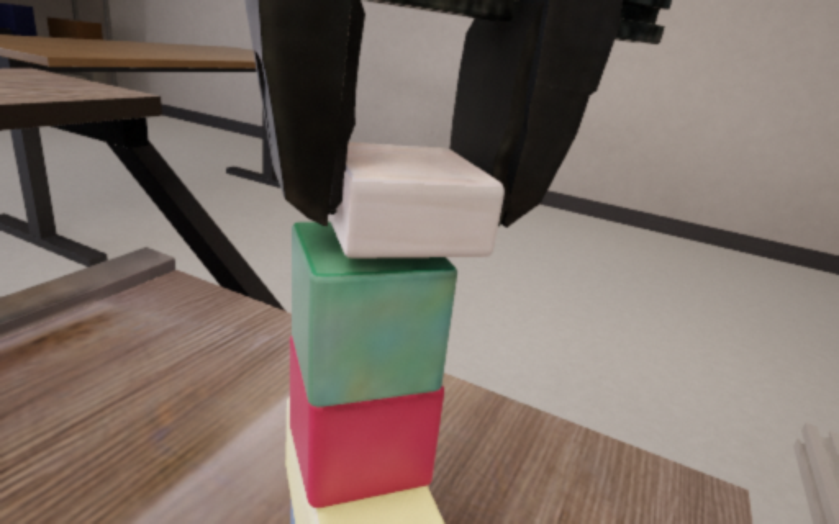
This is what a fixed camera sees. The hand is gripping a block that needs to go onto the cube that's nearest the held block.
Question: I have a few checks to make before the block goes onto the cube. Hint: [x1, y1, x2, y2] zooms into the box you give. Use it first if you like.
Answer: [130, 30, 550, 450]
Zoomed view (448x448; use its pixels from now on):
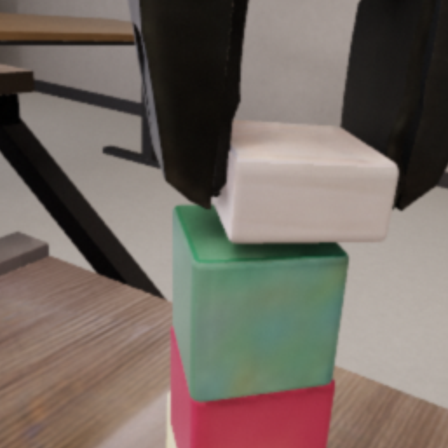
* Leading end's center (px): (289, 214)
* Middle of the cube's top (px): (256, 227)
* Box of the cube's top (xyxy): [170, 201, 354, 263]
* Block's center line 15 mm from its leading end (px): (297, 140)
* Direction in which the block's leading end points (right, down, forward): [-0.12, 0.91, 0.39]
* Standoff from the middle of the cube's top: 3 mm
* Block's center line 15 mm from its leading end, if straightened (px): (297, 140)
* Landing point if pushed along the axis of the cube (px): (287, 228)
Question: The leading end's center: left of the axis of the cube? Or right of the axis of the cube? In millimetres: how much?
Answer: Right, 6 mm
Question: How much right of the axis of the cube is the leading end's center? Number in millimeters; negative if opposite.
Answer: 6
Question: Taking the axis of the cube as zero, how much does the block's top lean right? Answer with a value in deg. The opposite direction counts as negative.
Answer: 1
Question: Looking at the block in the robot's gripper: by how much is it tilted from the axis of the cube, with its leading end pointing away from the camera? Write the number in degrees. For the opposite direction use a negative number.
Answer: 0
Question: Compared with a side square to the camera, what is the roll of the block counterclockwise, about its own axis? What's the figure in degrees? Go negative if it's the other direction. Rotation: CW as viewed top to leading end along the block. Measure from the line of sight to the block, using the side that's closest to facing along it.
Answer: 18
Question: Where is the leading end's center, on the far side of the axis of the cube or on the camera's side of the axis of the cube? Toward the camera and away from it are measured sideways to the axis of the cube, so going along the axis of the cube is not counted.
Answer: Far side
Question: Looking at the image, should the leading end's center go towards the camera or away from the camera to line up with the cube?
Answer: Towards
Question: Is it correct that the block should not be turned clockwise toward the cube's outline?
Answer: Yes
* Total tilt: 1 degree
